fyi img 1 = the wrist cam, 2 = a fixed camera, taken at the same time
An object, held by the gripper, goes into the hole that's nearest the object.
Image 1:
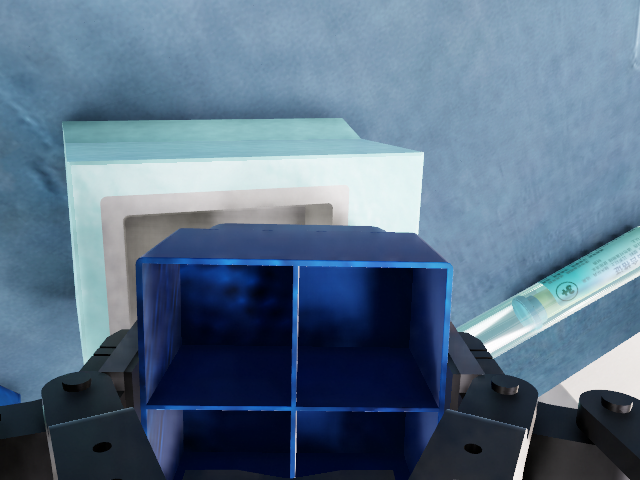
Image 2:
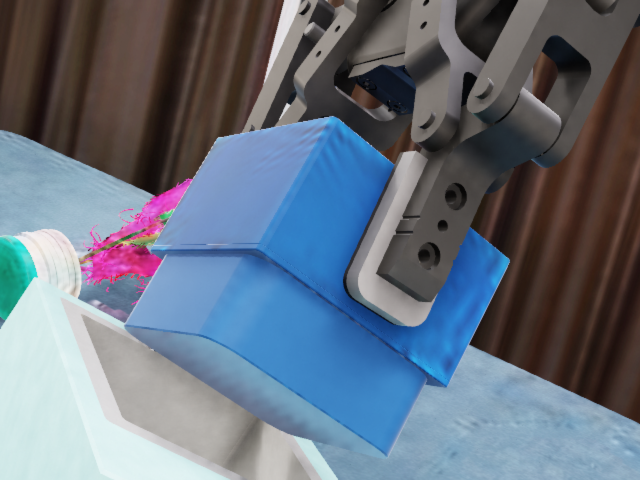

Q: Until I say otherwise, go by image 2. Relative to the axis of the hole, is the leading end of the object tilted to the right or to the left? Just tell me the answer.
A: right
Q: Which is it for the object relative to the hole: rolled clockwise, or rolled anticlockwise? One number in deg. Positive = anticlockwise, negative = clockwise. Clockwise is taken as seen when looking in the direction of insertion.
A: -1
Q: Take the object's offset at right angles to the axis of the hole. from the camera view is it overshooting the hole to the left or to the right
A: to the right
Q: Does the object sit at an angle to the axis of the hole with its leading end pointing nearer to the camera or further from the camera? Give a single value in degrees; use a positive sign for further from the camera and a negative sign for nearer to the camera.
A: -22
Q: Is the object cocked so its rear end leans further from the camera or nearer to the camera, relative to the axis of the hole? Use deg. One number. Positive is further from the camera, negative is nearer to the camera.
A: 22
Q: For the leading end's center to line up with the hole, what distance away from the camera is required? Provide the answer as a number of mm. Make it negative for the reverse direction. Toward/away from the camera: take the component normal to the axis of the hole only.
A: 13.4
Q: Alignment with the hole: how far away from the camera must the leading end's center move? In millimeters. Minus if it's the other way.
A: 13.4
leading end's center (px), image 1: (297, 320)
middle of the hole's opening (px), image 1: (236, 308)
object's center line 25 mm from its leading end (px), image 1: (295, 349)
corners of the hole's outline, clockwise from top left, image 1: (122, 215), (333, 202), (327, 383), (135, 419)
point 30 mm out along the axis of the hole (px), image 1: (265, 347)
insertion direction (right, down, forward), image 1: [-0.39, -0.25, 0.88]
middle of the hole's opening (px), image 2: (203, 413)
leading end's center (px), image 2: (250, 391)
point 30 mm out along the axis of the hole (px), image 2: (266, 320)
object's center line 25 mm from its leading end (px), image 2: (297, 307)
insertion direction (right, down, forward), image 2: [-0.56, 0.82, 0.09]
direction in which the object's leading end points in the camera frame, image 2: [-0.46, 0.84, -0.29]
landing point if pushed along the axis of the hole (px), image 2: (217, 439)
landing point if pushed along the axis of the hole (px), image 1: (280, 303)
